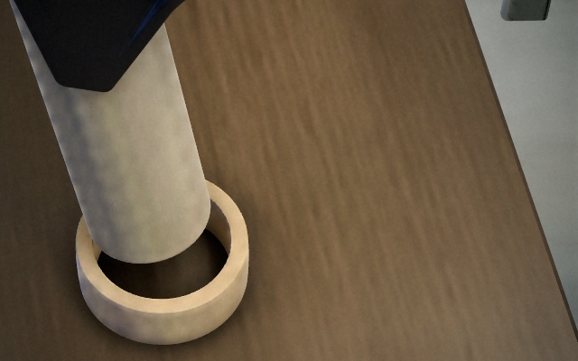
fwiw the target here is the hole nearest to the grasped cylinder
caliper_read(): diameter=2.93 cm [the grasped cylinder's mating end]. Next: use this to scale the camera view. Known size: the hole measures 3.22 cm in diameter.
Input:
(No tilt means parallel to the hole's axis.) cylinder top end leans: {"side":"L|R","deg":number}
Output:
{"side":"L","deg":8}
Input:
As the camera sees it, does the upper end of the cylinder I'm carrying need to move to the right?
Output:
Yes
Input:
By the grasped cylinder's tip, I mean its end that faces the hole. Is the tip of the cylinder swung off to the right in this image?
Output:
Yes.
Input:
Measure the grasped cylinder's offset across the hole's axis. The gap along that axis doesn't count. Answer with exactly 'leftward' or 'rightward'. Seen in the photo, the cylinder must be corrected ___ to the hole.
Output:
rightward
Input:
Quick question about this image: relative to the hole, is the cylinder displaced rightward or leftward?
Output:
It's displaced leftward.
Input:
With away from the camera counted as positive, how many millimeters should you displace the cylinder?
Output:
-4 mm
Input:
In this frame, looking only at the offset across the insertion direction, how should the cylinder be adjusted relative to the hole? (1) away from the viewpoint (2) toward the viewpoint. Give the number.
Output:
2
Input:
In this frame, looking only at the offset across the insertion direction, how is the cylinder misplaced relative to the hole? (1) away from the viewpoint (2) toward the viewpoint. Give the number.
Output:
1
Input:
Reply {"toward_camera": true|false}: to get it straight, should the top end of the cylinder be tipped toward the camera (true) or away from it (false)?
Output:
{"toward_camera": true}
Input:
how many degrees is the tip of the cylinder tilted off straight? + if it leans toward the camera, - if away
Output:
+4°
